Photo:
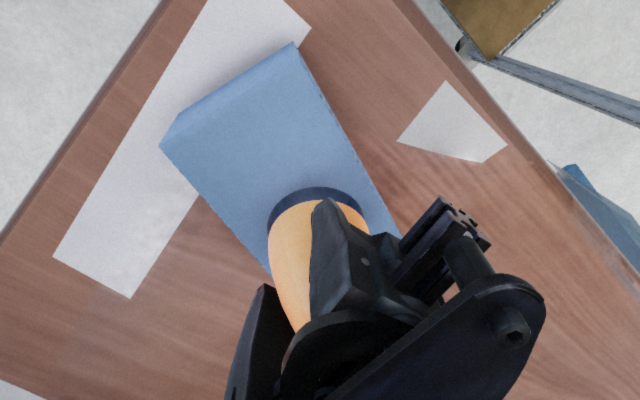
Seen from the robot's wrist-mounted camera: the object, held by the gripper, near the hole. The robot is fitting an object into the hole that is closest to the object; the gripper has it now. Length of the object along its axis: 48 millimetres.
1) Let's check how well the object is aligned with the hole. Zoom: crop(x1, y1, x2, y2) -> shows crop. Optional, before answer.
crop(230, 130, 410, 310)
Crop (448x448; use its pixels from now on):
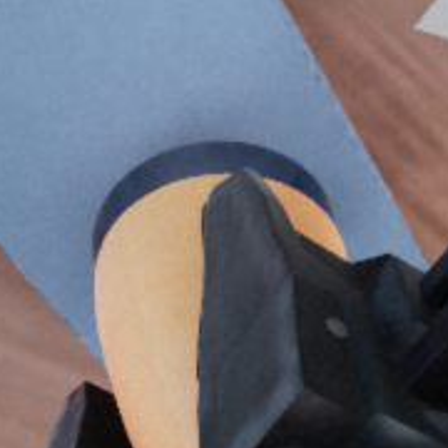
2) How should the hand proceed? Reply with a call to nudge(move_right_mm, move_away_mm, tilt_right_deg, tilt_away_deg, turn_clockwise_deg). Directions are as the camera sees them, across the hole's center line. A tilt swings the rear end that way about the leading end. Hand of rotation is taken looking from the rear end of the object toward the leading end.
nudge(0.0, 3.7, 1, -1, 0)
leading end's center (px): (220, 274)
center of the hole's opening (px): (215, 246)
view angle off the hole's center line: 35°
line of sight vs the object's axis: 37°
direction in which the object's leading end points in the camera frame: [-0.10, -0.51, 0.86]
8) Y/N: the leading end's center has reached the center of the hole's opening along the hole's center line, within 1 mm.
no
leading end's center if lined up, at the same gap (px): (224, 294)
